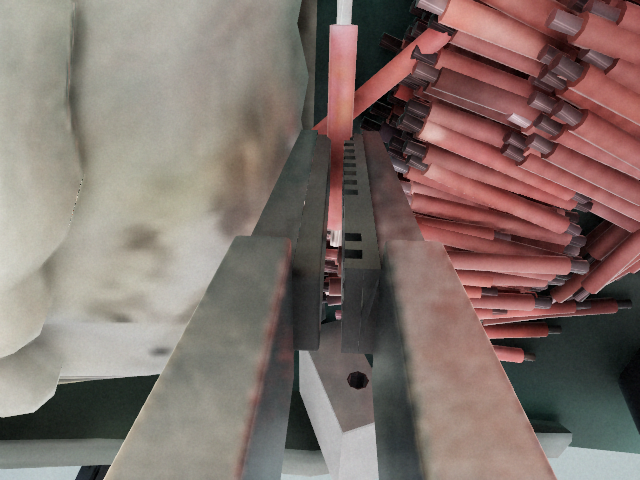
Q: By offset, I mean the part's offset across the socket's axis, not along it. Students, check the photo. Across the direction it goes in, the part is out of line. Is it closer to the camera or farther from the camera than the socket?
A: Closer
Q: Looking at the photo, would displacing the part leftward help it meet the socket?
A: No
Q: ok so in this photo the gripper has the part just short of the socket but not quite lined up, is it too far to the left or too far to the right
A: too far to the left
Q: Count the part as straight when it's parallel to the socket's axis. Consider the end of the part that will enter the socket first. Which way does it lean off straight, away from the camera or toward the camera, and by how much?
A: Toward the camera, 7°
